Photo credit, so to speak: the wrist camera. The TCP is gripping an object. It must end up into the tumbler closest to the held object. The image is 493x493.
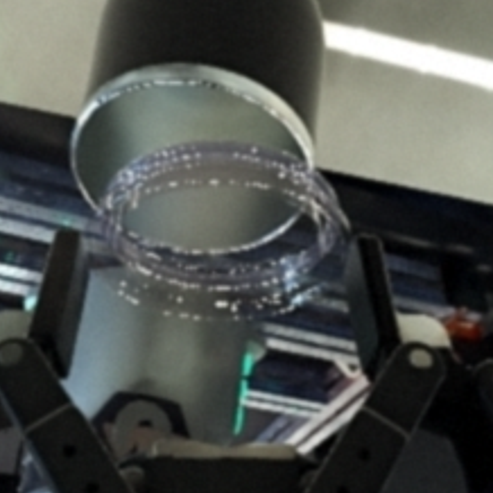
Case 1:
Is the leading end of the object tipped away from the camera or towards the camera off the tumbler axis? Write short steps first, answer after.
If it were straight, the object would be seen about 49° from end-on
It's seen about 54° from end-on
Its rear end leans 54 - 49 = 5° away from the camera, so its leading end points towards the camera
Answer: towards
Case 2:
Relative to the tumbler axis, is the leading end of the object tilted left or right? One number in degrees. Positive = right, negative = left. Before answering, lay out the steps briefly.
Leading end at [221, 215]
10 mm back along its center line: [220, 242]
If it were straight, that would be at [218, 240]
The difference has a component of 2.5 px right
At about 3.35 px/mm, that's 2.5 / 3.35 = 0.7 mm
Its rear end leans asin(0.7 / 10) = 4° that way, so its leading end points left
Answer: -4
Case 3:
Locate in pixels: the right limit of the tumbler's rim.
[306, 196]
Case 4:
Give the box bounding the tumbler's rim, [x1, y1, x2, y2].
[74, 84, 308, 250]
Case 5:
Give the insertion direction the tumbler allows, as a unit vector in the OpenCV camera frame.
[0.05, -0.77, 0.63]
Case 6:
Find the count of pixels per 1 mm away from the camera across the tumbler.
2.2
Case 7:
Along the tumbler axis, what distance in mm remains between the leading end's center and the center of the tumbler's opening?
13.6 mm
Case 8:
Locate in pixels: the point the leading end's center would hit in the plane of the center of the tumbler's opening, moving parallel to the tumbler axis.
[224, 183]
